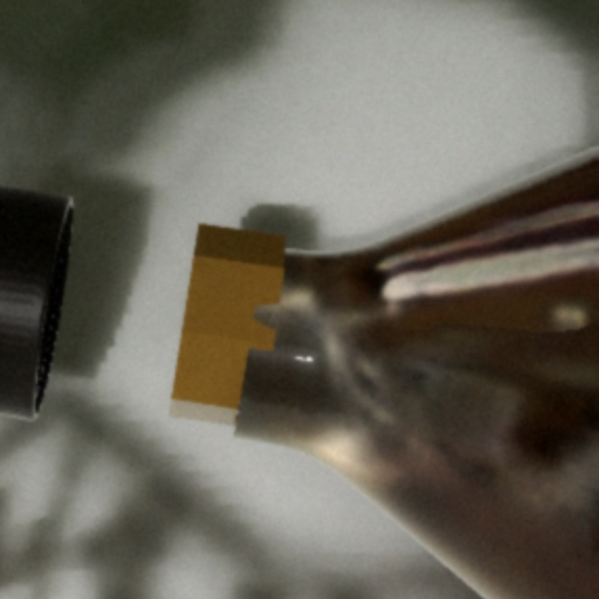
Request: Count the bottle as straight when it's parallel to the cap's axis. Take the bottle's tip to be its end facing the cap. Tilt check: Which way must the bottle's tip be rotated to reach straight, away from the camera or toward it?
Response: The tip must be rotated 2° toward the camera.
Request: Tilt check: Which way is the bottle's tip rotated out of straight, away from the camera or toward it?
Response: The tip is rotated 2° away from the camera.
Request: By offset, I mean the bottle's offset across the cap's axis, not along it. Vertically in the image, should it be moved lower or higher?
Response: Lower
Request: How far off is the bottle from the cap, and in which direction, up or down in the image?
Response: 1 mm up
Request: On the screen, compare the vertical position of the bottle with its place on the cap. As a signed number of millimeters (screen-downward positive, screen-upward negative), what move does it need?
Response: +1 mm
